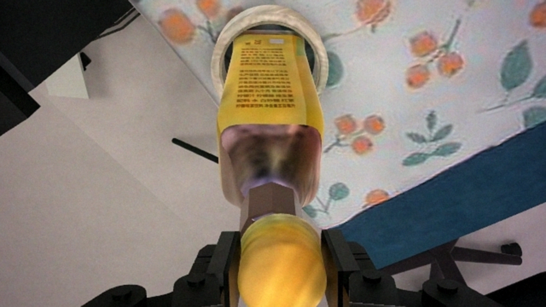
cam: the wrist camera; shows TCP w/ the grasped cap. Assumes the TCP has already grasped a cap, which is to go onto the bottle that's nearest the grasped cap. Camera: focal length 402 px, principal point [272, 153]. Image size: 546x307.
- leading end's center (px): [280, 251]
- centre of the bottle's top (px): [271, 234]
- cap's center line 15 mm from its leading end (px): [281, 273]
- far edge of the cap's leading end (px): [281, 287]
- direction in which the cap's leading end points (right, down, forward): [0.00, -0.28, 0.96]
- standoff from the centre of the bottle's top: 9 mm
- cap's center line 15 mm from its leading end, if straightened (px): [282, 282]
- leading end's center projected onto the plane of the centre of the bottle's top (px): [280, 234]
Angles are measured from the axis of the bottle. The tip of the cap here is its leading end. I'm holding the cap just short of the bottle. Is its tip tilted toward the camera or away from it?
Away from the camera.
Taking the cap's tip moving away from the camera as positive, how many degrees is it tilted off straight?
16.0°
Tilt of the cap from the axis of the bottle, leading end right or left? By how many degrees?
right, 0.3 degrees
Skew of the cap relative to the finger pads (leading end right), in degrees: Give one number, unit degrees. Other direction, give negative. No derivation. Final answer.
-0.1
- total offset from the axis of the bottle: 4 mm
